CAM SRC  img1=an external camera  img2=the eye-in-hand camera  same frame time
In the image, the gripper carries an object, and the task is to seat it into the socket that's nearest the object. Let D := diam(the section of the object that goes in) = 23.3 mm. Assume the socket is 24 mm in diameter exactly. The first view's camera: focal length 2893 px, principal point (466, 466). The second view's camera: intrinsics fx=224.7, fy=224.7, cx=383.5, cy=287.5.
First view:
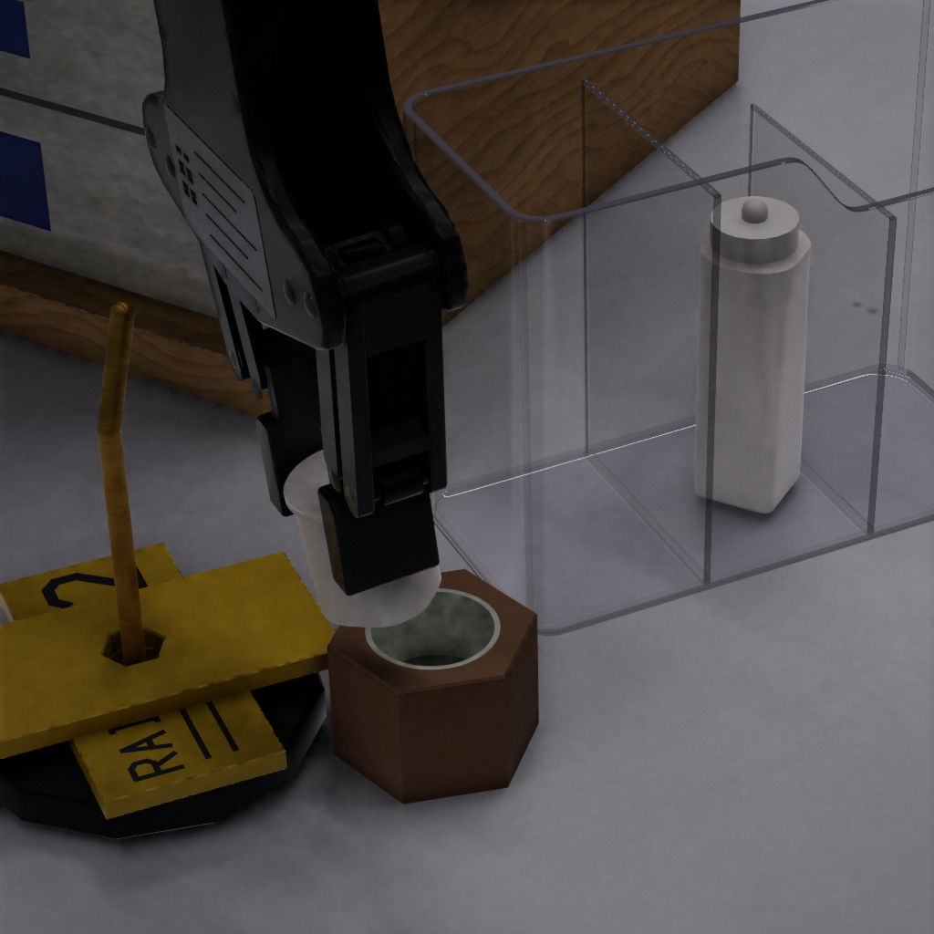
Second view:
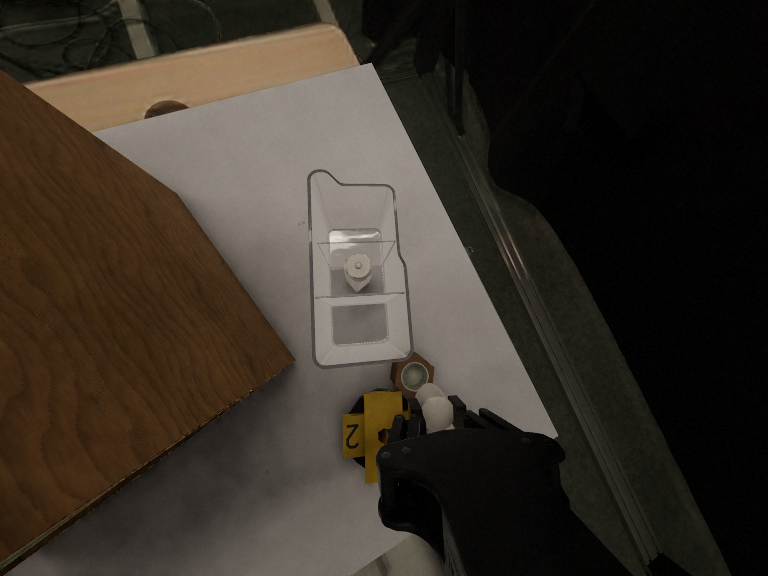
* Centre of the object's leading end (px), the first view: (380, 592)
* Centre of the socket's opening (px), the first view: (432, 628)
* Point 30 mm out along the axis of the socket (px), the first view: (427, 500)
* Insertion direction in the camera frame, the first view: [0.02, 0.83, 0.56]
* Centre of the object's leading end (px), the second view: (429, 396)
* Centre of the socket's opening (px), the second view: (414, 376)
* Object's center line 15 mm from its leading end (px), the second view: (433, 406)
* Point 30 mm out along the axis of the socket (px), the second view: (424, 386)
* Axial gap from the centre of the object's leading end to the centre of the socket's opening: 17 mm
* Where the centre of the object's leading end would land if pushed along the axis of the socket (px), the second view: (423, 390)
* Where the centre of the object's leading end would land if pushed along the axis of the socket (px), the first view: (384, 665)
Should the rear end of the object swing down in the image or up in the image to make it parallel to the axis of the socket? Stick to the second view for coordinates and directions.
Up
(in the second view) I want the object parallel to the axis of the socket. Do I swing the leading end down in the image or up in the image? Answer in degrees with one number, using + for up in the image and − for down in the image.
-8
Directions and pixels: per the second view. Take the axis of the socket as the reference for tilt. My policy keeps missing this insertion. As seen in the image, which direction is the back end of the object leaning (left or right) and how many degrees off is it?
Left, 4 degrees
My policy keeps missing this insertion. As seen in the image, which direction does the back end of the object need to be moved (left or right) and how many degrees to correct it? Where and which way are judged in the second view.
Right, 4 degrees
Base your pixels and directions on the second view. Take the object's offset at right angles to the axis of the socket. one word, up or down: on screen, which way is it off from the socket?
down
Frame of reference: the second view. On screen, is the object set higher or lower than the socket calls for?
lower
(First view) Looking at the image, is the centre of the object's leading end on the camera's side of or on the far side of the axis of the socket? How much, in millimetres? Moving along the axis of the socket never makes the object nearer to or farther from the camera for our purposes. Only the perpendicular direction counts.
11 mm to the camera's side
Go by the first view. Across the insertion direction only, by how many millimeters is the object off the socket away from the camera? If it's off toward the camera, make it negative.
-11 mm
